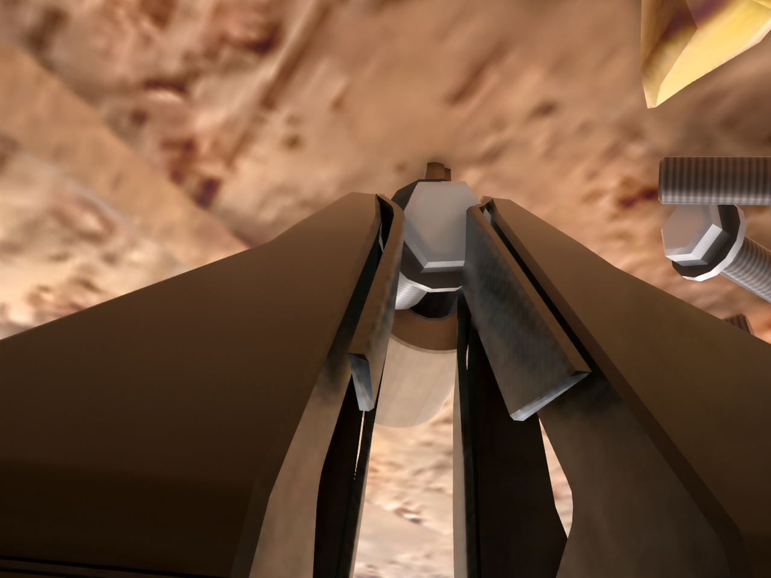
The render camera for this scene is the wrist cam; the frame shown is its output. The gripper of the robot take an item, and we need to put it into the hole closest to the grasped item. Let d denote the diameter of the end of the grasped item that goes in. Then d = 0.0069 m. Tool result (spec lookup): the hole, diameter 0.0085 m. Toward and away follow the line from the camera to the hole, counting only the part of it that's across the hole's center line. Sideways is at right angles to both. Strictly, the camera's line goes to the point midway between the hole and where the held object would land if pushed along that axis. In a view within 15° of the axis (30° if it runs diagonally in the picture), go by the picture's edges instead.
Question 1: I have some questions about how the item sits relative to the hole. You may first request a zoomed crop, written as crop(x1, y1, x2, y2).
crop(200, 40, 550, 390)
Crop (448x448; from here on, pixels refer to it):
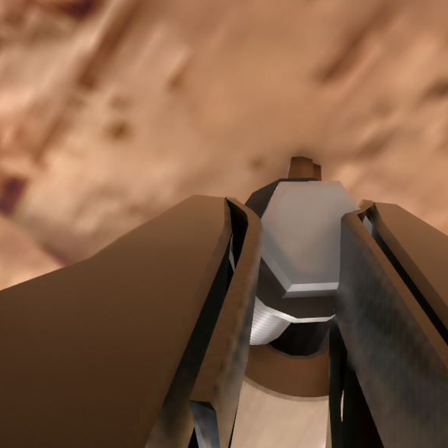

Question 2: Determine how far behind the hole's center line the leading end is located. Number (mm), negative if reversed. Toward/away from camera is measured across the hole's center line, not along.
-3.4

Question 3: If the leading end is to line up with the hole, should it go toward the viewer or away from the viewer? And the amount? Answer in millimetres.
3.4 mm away

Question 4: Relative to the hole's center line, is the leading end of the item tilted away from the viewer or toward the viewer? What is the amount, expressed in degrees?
20.1° away

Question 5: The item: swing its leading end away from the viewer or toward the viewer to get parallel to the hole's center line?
toward
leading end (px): x=254, y=315
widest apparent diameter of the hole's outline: 77 px
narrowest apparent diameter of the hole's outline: 58 px
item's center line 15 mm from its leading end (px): x=287, y=270
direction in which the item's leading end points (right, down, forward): [-0.19, 0.27, 0.94]
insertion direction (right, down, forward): [-0.24, 0.59, 0.78]
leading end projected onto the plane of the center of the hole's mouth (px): x=247, y=330
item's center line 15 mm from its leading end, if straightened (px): x=293, y=222
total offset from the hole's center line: 5.4 mm
